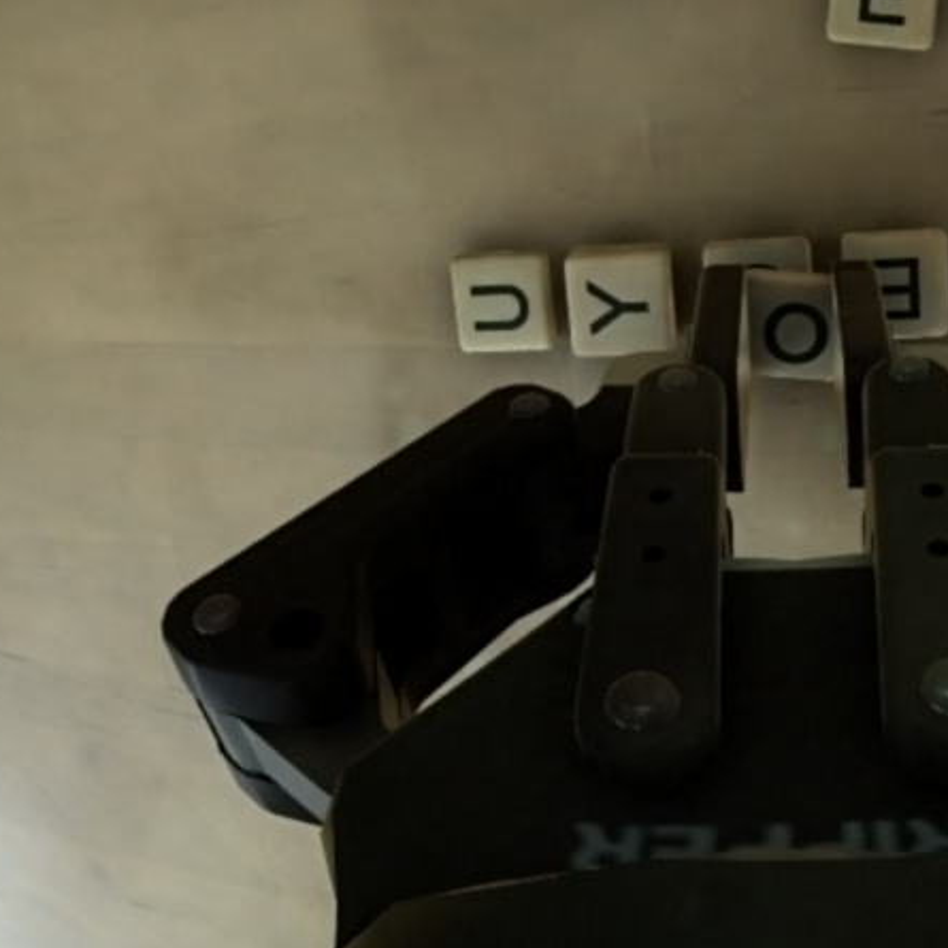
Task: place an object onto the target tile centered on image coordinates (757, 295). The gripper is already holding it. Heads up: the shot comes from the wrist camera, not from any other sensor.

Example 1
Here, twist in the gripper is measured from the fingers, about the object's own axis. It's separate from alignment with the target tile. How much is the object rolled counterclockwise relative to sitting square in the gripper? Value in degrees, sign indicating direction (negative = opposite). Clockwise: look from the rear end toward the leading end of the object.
-5.6
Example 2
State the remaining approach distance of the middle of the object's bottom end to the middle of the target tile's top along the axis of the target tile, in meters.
Hard to tell when looking along the axis: roughly 0.000 to 0.008 m. A side view would help.
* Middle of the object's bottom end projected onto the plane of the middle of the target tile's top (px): (796, 313)
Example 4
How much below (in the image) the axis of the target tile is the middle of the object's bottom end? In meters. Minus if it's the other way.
0.003
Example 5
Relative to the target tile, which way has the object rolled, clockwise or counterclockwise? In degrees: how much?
Clockwise, 8.3°
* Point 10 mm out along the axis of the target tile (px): (753, 308)
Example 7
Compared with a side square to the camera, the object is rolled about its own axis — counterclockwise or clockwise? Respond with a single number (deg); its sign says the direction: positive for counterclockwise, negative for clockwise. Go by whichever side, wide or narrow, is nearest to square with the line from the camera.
-1.5
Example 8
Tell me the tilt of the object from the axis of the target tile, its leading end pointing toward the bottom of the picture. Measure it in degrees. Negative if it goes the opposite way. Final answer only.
-13.5
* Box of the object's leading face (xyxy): [737, 266, 855, 371]
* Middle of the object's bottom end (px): (795, 320)
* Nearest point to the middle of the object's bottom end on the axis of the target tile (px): (755, 302)
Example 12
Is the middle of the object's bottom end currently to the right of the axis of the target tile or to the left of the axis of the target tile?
Right
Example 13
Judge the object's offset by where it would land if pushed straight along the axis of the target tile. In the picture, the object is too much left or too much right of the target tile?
Too much right
